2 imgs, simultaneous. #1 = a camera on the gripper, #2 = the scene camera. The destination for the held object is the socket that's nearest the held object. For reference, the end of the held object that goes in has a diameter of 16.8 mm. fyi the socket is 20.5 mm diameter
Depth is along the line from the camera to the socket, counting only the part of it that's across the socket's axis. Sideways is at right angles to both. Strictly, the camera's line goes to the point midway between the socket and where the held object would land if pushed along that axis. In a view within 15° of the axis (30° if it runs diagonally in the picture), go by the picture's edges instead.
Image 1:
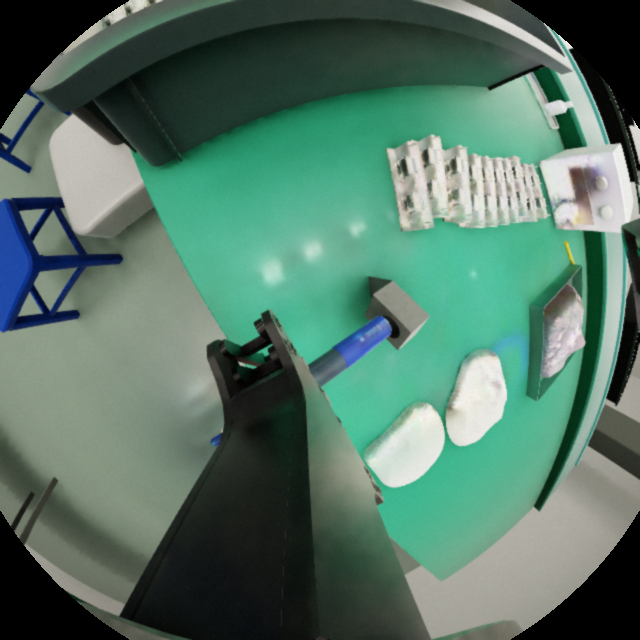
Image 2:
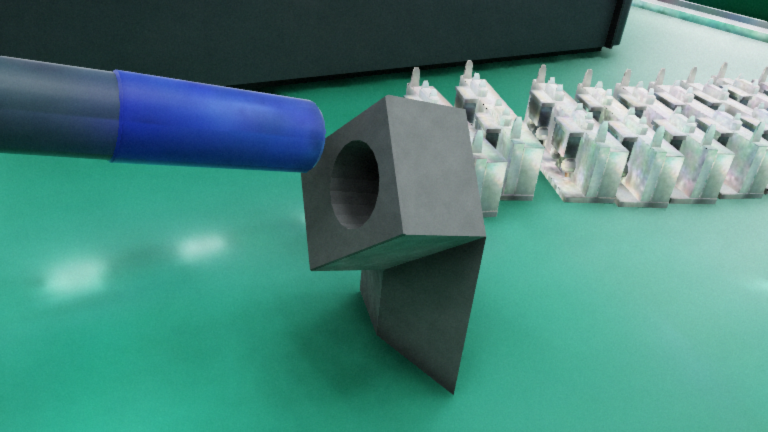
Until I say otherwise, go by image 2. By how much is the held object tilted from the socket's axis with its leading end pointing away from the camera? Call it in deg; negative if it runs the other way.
-0.6
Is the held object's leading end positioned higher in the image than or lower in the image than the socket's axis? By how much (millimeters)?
9.8 mm higher
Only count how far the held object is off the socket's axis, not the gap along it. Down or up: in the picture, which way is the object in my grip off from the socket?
up
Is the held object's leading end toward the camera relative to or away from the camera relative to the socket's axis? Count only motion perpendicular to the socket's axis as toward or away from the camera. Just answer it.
Away
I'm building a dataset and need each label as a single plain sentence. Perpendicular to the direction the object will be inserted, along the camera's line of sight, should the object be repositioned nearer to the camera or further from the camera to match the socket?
It should be repositioned nearer to the camera.
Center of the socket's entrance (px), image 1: (389, 327)
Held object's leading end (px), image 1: (384, 325)
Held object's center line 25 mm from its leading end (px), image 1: (358, 344)
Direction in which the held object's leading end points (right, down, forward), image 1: [0.79, -0.51, 0.34]
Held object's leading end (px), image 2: (309, 137)
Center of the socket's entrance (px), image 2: (353, 184)
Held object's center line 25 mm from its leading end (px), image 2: (201, 126)
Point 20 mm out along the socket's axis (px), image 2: (274, 178)
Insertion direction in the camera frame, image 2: [0.81, 0.04, 0.59]
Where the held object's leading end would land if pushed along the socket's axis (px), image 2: (344, 141)
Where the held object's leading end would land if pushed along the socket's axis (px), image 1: (392, 318)
